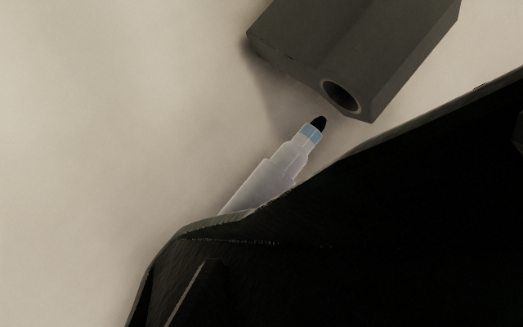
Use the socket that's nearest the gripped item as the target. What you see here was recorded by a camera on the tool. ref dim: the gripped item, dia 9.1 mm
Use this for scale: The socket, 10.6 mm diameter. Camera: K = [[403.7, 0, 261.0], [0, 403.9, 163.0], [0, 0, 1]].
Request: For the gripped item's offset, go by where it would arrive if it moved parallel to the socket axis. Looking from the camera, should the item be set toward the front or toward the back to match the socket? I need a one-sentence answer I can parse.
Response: It should be set toward the back.
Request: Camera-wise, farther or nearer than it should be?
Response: Nearer
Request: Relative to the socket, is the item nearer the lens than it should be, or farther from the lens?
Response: Nearer
